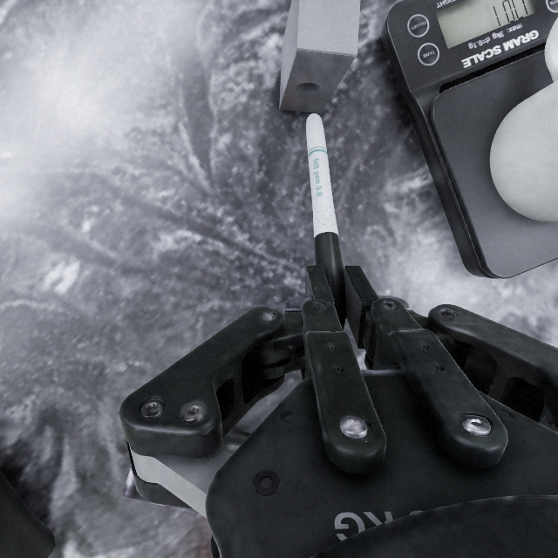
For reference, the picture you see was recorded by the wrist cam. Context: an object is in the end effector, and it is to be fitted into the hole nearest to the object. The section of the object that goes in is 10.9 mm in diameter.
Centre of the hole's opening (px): (307, 88)
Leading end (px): (313, 116)
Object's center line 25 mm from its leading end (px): (316, 147)
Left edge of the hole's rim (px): (295, 88)
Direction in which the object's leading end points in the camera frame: [-0.04, -0.90, 0.43]
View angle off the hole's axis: 67 degrees
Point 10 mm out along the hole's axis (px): (306, 106)
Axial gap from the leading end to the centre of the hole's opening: 15 mm
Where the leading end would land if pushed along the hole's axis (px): (314, 91)
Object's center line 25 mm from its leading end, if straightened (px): (311, 159)
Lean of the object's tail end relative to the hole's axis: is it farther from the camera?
No
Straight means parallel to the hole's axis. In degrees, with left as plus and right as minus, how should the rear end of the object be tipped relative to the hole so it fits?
+6°
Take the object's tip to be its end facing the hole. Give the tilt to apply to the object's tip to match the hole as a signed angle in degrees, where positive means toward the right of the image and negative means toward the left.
+6°
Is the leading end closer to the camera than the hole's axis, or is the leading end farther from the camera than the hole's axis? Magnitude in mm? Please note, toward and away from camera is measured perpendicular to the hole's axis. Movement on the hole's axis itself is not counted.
4 mm farther
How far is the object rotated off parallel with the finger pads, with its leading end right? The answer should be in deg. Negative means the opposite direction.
-1
